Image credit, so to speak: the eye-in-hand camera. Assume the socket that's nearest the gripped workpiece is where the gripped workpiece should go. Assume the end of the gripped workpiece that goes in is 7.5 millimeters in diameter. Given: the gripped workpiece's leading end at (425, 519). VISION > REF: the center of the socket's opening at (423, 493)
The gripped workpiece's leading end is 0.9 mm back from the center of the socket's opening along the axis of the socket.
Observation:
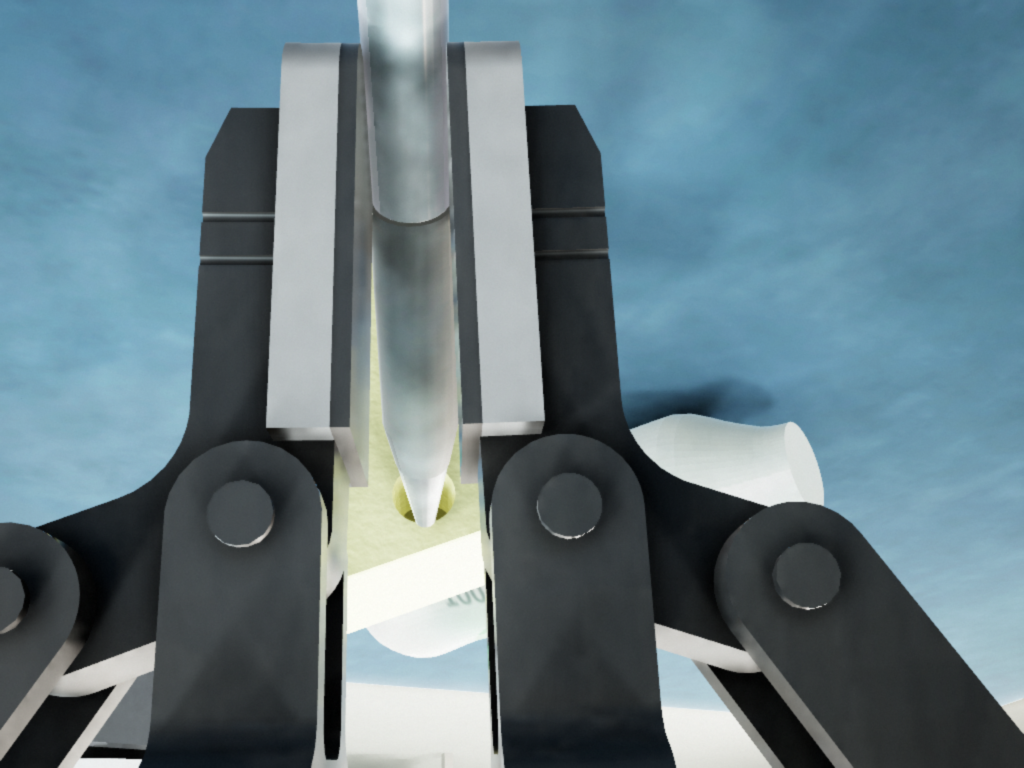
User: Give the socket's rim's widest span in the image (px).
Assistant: 63 px
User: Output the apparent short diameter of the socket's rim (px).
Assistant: 58 px
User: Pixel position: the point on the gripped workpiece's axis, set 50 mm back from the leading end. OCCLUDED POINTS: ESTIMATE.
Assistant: (413, 236)
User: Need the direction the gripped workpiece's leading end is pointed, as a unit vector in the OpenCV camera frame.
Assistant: [-0.03, 0.70, 0.72]
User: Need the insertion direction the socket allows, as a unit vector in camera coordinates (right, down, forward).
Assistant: [-0.04, 0.49, 0.87]
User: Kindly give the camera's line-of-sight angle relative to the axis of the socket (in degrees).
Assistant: 24.1°
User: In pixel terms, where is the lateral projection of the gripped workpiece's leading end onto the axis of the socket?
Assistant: (423, 491)
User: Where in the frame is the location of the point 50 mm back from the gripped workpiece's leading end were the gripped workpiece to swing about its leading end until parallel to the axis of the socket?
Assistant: (413, 328)
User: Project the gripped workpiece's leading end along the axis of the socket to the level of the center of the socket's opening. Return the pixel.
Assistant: (425, 521)
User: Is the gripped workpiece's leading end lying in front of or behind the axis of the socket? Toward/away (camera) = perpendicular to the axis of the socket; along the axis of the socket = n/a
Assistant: in front
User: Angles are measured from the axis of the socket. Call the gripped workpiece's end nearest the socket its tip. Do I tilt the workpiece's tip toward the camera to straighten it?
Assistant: No.
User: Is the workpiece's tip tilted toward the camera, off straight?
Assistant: Yes.
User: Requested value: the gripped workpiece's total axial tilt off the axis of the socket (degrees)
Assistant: 14.8°
